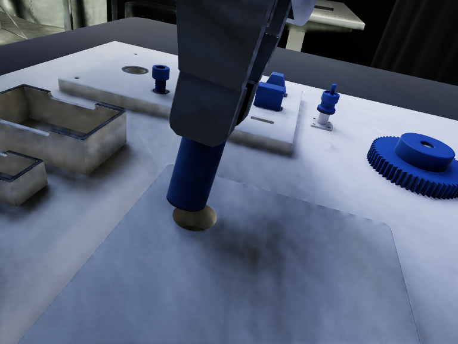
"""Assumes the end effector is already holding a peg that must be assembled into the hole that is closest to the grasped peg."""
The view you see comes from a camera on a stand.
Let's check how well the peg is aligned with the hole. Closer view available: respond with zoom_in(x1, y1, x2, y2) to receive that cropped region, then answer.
zoom_in(110, 130, 260, 280)
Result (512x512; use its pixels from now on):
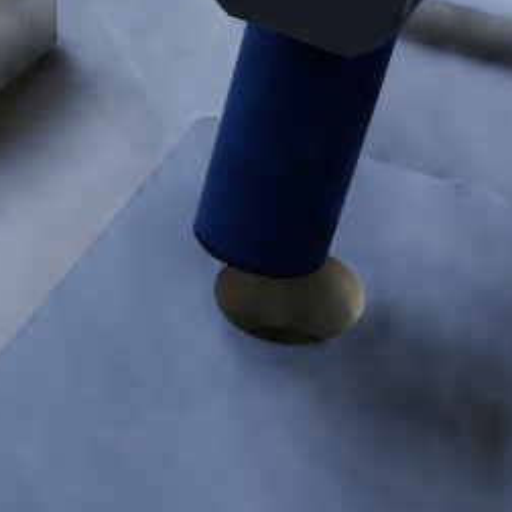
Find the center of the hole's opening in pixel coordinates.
(290, 291)
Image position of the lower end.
(259, 243)
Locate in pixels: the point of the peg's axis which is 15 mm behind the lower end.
(293, 126)
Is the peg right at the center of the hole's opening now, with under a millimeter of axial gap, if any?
No
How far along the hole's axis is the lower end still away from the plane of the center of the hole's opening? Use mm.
5.5 mm
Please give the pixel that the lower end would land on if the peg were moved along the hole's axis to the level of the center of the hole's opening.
(255, 279)
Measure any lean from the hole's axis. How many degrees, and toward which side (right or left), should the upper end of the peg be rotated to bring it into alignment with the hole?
8.8° to the left
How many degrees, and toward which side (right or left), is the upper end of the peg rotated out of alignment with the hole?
8.8° to the right
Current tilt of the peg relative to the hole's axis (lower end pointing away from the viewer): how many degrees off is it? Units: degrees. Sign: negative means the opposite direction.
-9.9
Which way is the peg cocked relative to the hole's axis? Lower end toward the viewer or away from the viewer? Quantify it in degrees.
Toward, 9.9°
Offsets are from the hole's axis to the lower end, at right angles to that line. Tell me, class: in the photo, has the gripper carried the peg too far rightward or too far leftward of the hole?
It has carried it too far leftward.
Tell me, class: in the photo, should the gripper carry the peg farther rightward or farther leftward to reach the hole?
It should carry it farther rightward.
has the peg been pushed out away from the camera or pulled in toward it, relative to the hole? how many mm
pushed out away from the camera, 1.4 mm
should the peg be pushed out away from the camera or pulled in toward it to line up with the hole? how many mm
pulled in toward the camera, 1.4 mm
